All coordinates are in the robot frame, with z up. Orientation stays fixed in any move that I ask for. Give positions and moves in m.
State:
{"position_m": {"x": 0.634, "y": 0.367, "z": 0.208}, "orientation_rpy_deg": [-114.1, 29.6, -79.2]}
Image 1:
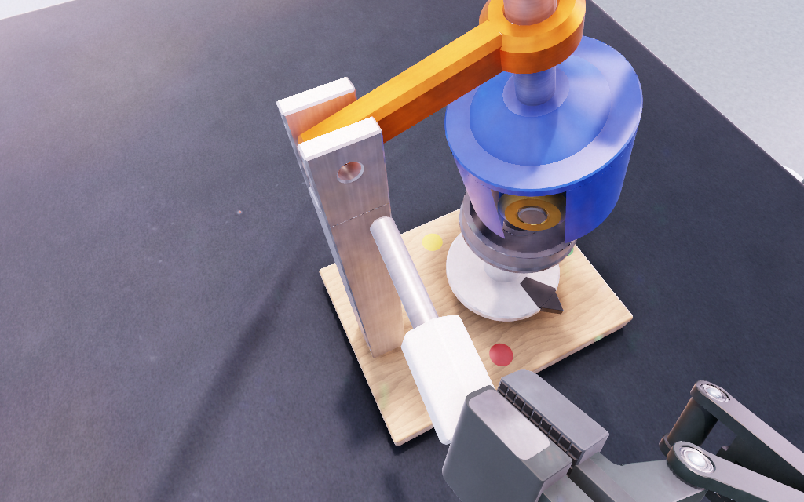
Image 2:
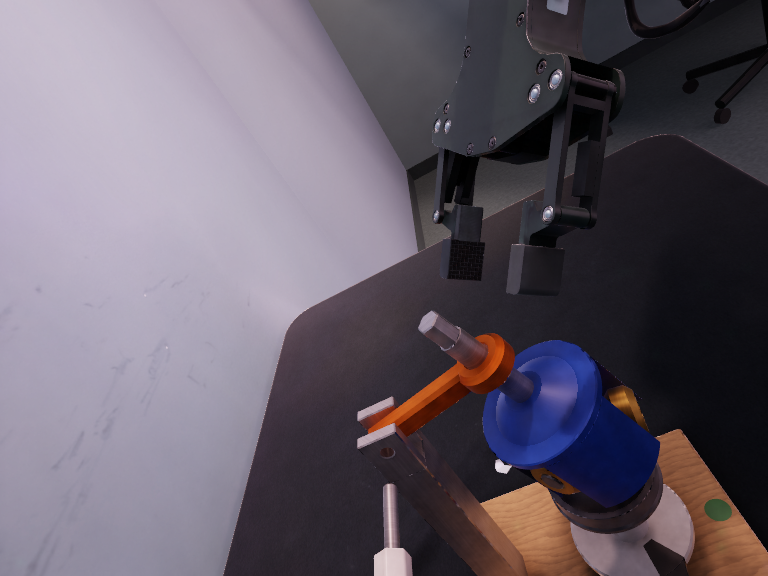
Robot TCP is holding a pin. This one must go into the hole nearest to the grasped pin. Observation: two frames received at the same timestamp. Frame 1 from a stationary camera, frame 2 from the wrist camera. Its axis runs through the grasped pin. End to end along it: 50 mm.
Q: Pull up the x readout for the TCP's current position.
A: 0.634
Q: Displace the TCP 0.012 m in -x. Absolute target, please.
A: {"x": 0.622, "y": 0.367, "z": 0.208}
